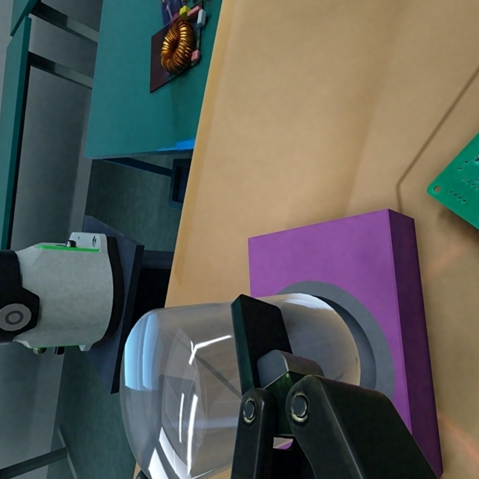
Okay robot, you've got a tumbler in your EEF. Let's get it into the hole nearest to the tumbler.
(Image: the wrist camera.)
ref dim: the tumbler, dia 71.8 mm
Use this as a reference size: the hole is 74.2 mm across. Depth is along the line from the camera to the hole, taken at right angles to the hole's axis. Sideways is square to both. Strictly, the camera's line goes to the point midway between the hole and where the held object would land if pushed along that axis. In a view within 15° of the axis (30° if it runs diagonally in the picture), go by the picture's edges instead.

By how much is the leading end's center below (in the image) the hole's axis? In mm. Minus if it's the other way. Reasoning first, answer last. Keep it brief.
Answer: Leading end at (300, 356), hole at (313, 358)
Gap along the axis ≈ 11.7 mm
Pushed straight in, it lands at (311, 352)
Its miss has a component of 5.5 px up in the image
Scale that way ≈ 1.79 px/mm
Offset = 5.5 / 1.79 = 3.1 mm
So: -3.1

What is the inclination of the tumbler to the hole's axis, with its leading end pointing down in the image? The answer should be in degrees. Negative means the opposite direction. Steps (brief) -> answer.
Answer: Leading end at (300, 356)
50 mm back along its center line: (237, 372)
If it were straight, that would be at (237, 375)
The difference has a component of 2.7 px up in the image
At about 2.31 px/mm, that's 2.7 / 2.31 = 1.2 mm
Its rear end leans asin(1.2 / 50) = 1° that way, so its leading end points down in the image
So: 1
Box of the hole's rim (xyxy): [266, 295, 375, 426]
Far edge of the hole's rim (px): (269, 371)
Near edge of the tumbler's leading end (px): (354, 338)
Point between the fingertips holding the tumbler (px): (209, 336)
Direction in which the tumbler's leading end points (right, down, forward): [0.72, 0.08, 0.69]
